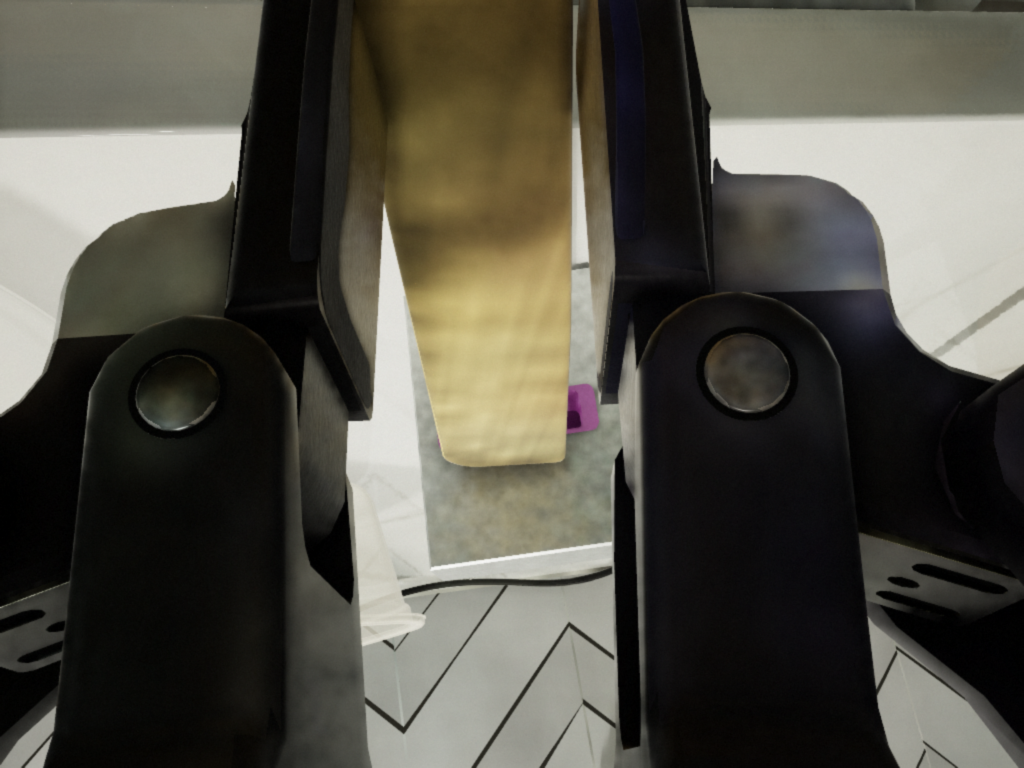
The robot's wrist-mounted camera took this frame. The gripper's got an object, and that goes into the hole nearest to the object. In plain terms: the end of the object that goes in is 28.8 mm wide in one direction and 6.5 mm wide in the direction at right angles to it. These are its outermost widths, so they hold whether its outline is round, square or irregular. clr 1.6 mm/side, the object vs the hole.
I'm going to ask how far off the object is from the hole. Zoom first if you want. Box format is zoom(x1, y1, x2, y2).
zoom(320, 300, 630, 610)
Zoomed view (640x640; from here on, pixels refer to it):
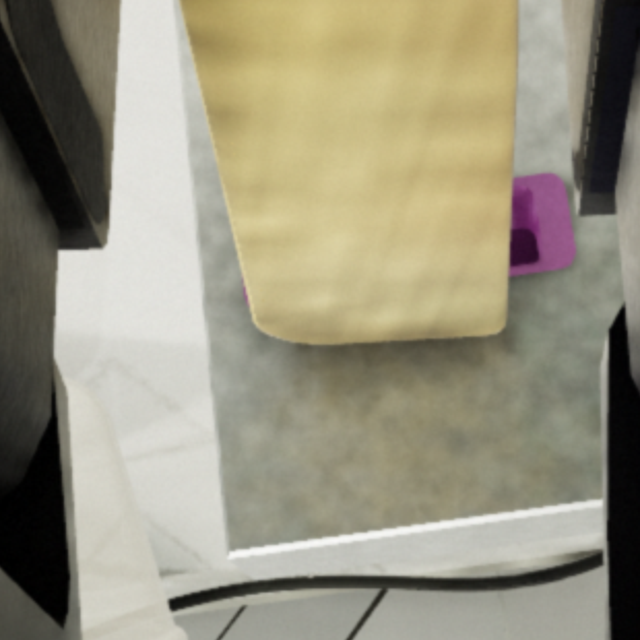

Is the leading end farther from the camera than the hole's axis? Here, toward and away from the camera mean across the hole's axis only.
no

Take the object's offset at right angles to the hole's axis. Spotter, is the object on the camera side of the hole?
Yes

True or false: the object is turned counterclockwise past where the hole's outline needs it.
False

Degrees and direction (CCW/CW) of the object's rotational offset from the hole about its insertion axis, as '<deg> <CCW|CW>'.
5 CW

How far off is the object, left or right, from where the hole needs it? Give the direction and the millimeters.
5.8 mm left

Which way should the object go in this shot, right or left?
It should go right.

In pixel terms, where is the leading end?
(377, 318)

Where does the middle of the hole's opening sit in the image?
(405, 242)

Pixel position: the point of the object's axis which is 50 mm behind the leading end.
(374, 177)

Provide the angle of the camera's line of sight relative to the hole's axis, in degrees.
17 degrees

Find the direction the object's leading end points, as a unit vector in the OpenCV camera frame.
[0.00, 0.33, 0.94]

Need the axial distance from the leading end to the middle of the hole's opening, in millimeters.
0.8 mm

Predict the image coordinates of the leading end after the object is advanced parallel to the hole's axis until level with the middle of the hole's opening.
(378, 320)
